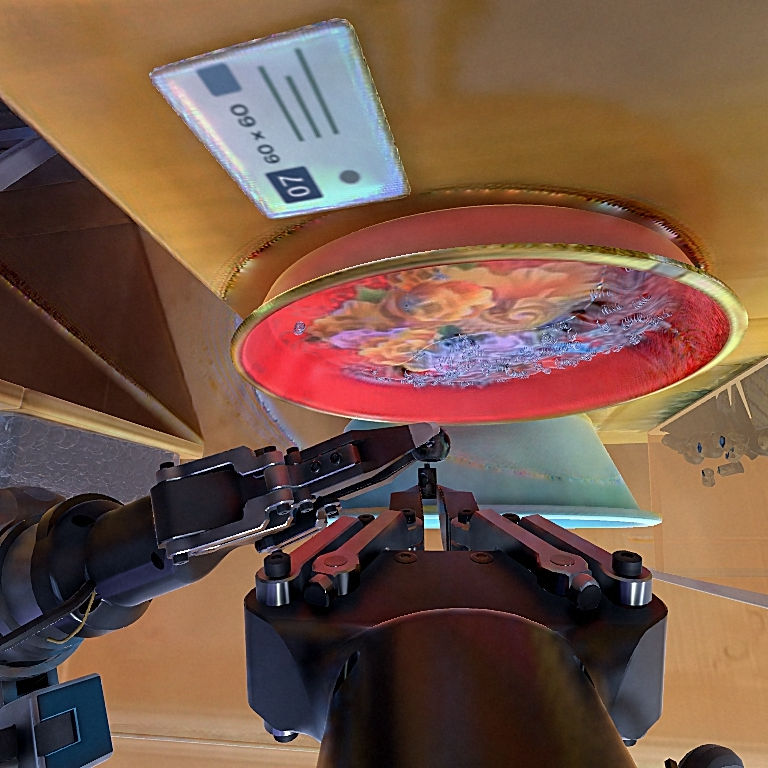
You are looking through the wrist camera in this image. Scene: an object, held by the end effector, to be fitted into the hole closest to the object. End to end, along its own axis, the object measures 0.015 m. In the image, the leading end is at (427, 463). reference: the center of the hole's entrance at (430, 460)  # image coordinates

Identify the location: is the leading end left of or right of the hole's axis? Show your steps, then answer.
Leading end at (427, 463), hole at (430, 460)
Gap along the axis ≈ 1.0 mm
Pushed straight in, it lands at (426, 461)
Its miss has a component of 3.9 px left
Scale that way ≈ 2.26 px/mm
Offset = 3.9 / 2.26 = 1.7 mm
So: left

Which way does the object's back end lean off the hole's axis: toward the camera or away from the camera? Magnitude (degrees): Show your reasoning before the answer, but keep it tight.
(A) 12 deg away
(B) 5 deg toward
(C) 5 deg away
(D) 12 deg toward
If it were straight, the object would be seen about 82° from end-on
It's seen about 87° from end-on
Its back end leans 87 - 82 = 5° away from the camera, so its leading end points toward the camera
So: C
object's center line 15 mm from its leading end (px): (428, 497)
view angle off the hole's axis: 82 deg
